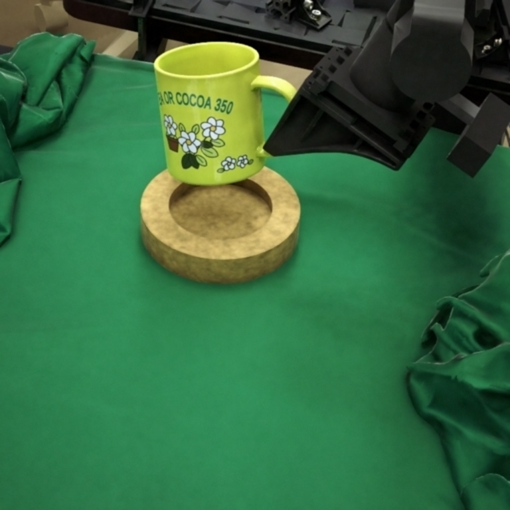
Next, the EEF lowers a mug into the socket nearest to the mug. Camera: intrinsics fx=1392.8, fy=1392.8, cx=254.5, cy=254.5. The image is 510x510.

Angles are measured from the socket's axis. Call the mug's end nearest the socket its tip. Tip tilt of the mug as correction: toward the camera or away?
As correction, the tip should be tilted 14.8° away from the camera.

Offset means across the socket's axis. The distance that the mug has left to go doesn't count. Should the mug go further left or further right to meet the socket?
right

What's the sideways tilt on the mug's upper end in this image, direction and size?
Left, 6.8°
